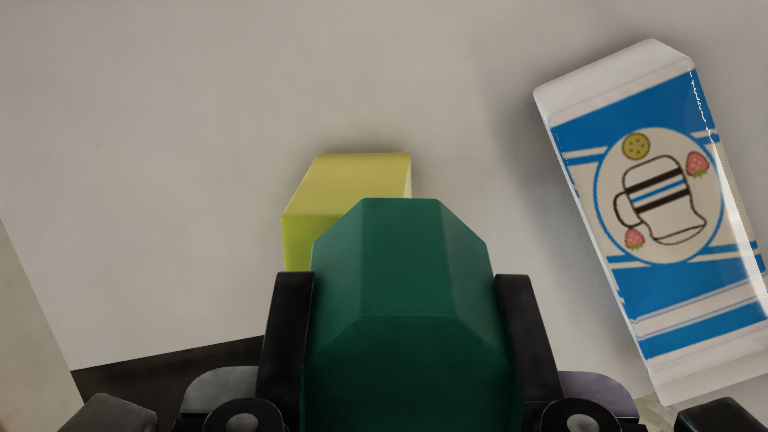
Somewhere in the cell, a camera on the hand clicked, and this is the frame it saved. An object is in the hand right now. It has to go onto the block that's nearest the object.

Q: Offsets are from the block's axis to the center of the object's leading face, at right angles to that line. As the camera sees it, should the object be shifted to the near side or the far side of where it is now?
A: the far side
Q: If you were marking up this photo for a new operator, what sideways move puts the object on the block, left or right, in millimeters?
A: Left, 13.1 mm
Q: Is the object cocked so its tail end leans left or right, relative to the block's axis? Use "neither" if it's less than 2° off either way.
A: Right
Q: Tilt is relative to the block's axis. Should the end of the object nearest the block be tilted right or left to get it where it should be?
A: right
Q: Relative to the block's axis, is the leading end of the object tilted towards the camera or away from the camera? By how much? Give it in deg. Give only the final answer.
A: Towards, 10°
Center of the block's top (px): [342, 270]
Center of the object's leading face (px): [399, 272]
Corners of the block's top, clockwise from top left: [278, 215], [400, 214], [404, 323], [287, 323]
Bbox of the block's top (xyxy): [278, 214, 404, 323]
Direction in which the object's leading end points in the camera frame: [-0.02, -0.51, 0.86]
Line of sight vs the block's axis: 24°
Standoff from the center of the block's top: 22.5 mm
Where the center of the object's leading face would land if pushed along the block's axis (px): [404, 235]
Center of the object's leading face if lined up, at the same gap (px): [330, 310]
